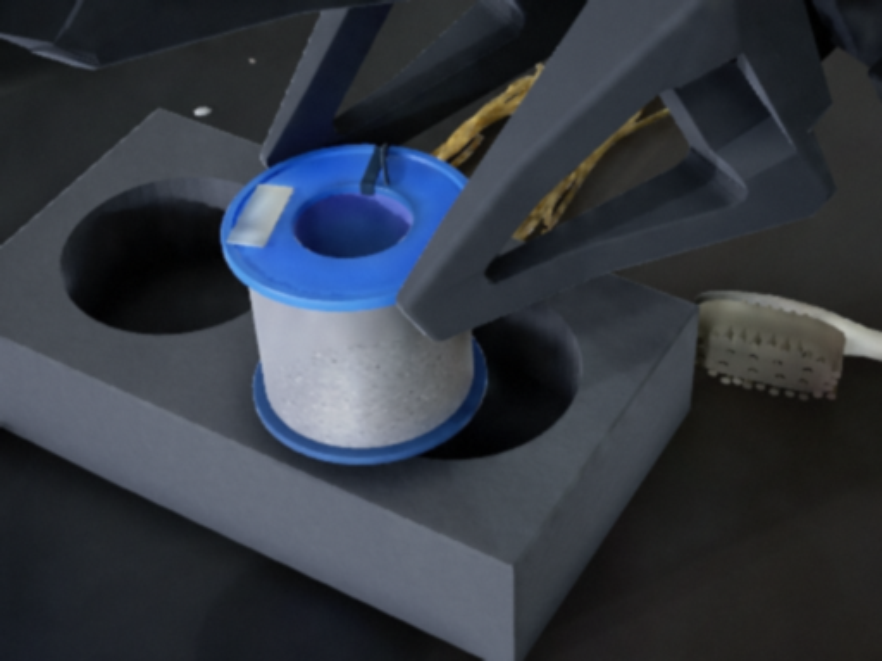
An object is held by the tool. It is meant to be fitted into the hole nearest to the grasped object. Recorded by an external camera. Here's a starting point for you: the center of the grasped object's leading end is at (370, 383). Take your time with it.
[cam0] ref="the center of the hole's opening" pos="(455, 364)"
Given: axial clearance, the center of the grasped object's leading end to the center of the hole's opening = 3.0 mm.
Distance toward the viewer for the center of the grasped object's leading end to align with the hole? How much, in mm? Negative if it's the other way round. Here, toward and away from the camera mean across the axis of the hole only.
-6.6

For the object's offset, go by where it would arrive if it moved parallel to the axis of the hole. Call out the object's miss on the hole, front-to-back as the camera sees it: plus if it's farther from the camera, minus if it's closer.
-6.6 mm

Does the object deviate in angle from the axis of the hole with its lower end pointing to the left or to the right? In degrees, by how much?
Right, 1°
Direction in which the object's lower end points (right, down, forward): [0.06, 0.76, 0.65]
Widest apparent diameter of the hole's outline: 253 px
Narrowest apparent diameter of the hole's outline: 181 px
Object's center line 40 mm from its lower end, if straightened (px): (357, 234)
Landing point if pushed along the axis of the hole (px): (371, 393)

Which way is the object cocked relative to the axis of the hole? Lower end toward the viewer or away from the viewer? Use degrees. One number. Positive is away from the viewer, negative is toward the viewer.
-4
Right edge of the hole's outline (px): (581, 356)
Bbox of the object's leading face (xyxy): [254, 308, 486, 465]
